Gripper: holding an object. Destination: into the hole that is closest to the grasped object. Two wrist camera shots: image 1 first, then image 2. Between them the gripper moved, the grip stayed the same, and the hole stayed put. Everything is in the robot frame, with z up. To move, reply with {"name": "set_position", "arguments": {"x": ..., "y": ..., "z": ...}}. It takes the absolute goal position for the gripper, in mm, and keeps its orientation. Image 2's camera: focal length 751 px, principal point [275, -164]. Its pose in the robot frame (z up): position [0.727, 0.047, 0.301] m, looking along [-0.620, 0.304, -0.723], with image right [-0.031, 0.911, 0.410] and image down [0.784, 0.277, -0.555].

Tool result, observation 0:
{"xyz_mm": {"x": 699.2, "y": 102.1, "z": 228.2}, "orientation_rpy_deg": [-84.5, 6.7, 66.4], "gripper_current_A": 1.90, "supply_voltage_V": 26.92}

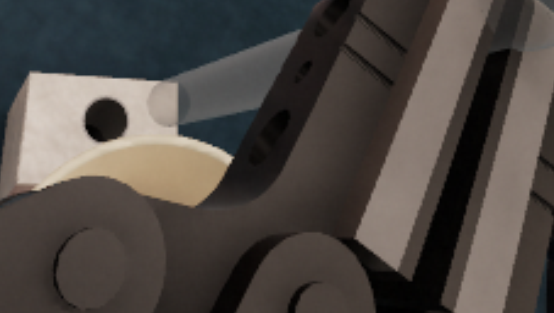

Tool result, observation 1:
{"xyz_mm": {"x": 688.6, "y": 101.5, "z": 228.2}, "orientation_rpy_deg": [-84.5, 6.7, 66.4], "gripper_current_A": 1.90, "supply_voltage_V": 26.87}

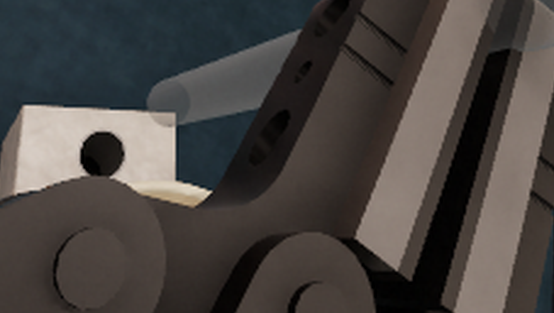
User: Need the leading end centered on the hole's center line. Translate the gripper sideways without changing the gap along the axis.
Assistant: {"name": "set_position", "arguments": {"x": 683.8, "y": 101.4, "z": 228.2}}
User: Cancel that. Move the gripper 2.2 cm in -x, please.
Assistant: {"name": "set_position", "arguments": {"x": 666.6, "y": 101.5, "z": 228.2}}
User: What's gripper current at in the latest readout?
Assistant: 1.90 A
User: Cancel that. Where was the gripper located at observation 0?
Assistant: {"x": 699.2, "y": 102.1, "z": 228.2}
